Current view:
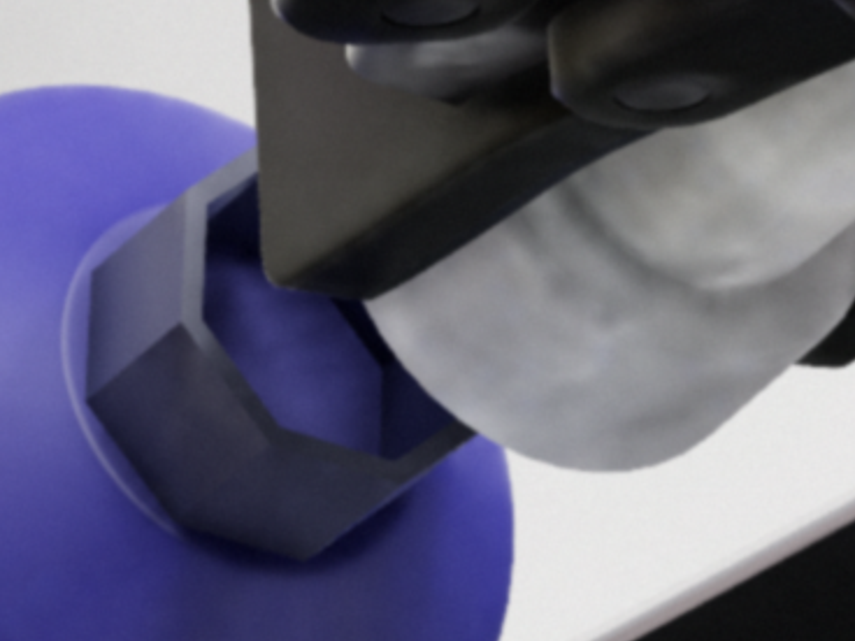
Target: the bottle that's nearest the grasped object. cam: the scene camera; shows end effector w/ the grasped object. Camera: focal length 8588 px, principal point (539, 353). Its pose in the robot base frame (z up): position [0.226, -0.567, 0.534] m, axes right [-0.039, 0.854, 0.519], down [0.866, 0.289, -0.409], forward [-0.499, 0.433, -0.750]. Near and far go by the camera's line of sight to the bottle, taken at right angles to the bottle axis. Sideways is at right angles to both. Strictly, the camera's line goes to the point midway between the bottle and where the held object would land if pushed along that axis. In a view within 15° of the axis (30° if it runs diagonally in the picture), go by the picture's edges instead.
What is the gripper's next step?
Move the grasped object 5.2 mm toward the top of the picture and 2.3 mm toward the viewer. Then push it straight on.

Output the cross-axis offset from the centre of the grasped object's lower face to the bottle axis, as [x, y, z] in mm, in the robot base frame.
[-1.5, -5.5, 0.0]

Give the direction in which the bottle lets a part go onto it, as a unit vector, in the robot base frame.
[0.00, 0.00, -1.00]

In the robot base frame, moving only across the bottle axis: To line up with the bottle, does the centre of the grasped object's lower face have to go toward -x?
yes

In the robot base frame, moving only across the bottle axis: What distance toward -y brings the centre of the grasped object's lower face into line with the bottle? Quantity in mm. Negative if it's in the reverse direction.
5.5

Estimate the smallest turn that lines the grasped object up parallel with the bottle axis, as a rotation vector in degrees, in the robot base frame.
[-1, 0, 0]
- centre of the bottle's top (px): (342, 304)
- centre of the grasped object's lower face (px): (546, 251)
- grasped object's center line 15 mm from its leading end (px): (679, 142)
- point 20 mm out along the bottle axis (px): (514, 163)
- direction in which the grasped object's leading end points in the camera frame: [-0.51, 0.41, 0.76]
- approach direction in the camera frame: [-0.52, 0.41, 0.75]
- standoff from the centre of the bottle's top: 14.7 mm
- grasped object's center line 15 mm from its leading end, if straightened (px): (681, 142)
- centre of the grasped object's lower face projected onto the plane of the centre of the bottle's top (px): (419, 353)
